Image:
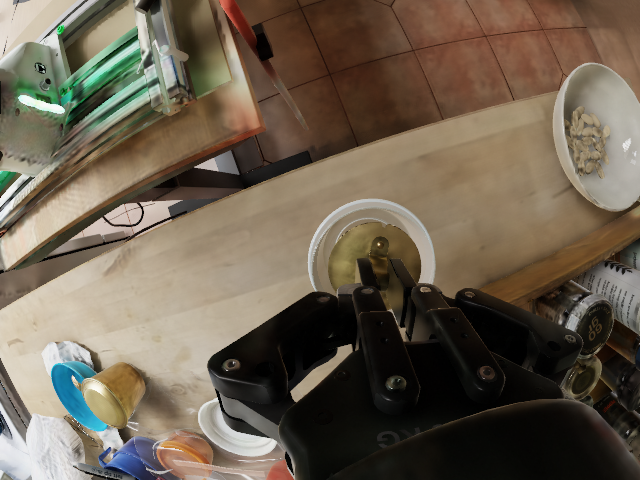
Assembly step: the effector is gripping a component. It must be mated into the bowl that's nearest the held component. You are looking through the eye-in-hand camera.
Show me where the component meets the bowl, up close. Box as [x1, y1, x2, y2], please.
[280, 140, 540, 400]
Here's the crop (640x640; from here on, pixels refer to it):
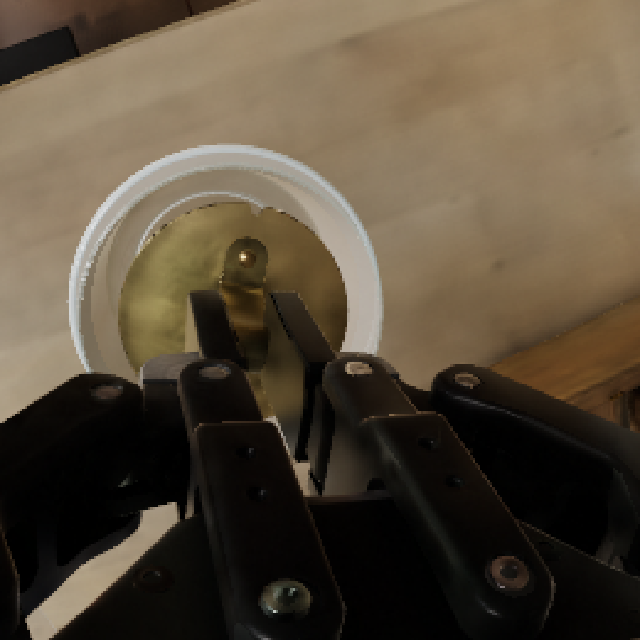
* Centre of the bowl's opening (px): (232, 320)
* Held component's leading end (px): (233, 316)
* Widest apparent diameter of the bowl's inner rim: 300 px
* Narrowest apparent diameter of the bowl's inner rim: 288 px
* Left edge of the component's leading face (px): (118, 313)
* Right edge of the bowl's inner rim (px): (379, 321)
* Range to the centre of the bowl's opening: 21.1 cm
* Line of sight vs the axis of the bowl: 15°
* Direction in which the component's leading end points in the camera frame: [0.11, -0.18, 0.98]
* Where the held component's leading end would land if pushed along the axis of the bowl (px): (230, 305)
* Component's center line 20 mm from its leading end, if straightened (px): (240, 336)
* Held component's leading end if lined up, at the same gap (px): (235, 332)

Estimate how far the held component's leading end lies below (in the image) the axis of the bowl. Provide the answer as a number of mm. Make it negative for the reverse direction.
-4.4
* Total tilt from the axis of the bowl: 2°
